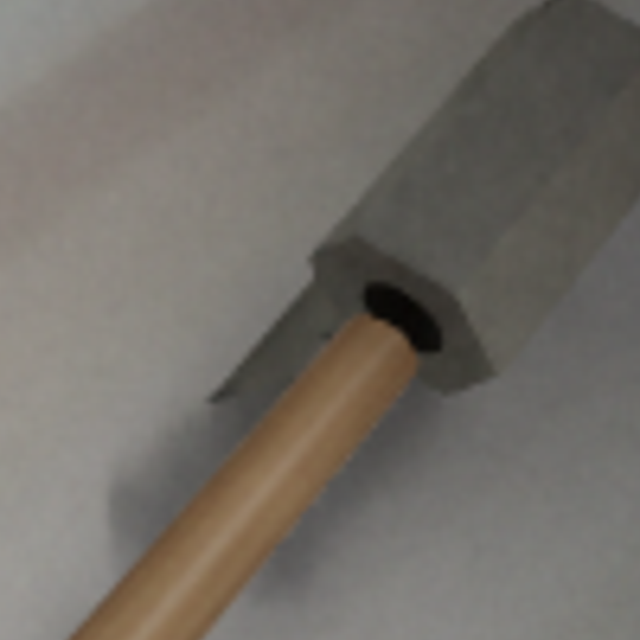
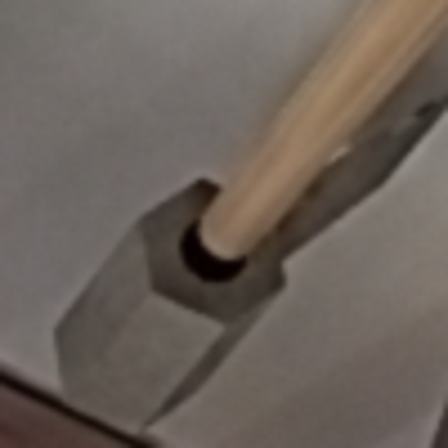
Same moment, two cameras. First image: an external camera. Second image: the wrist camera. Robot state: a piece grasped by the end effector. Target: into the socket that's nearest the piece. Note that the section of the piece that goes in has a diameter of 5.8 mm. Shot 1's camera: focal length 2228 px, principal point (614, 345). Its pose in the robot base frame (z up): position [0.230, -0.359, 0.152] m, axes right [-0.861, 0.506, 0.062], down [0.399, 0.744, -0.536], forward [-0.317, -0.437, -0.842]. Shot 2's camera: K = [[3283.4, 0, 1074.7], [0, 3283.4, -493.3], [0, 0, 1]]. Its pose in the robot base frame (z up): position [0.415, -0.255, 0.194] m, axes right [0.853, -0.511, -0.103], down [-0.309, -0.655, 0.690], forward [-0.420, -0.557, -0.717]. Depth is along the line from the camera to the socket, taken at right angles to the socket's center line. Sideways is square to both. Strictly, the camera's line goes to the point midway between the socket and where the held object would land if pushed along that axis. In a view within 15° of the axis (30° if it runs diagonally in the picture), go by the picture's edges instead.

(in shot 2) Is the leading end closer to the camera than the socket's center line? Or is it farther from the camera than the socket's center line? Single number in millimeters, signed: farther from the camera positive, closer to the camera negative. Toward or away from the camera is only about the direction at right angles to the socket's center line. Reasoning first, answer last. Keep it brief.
Shot 2: leading end at (227, 232), socket at (213, 250)
Shot 1: leading end at (386, 342), socket at (402, 318)
Let g be the gap along the axis, d the offset away from shot 2's camera, and s the offset to the right in shot 2
s ≈ -0.1 mm
In shot 2 it looks 2.0 mm out along the axis: 0.53 g + 0.85 d = 2.0
In shot 1 it looks 1.9 mm out along the axis: 0.9 g + 0.44 d + 0.03 s = 1.9
Solving: g = 1.4 mm, d = 1.5 mm
=> +1.5

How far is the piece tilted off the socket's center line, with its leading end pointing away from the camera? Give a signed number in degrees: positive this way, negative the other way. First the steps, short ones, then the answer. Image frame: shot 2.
If it were straight, the piece would be seen about 32° from end-on
It's seen about 28° from end-on
Its tail end leans 32 - 28 = 4° closer to the camera, so its leading end points farther from the camera
=> +4

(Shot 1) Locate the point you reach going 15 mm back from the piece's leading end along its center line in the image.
(250, 504)

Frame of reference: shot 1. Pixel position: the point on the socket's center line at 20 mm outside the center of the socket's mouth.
(215, 546)

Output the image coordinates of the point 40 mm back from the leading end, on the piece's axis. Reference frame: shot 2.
(375, 51)

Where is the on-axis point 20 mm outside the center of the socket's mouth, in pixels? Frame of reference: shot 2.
(291, 153)

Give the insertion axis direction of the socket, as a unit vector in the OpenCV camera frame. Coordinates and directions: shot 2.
[-0.52, 0.58, 0.63]

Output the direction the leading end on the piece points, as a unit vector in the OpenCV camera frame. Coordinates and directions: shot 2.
[-0.49, 0.54, 0.68]

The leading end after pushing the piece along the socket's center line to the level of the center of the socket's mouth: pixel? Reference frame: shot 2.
(222, 238)

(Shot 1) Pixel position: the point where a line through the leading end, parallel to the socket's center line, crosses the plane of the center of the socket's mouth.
(398, 328)
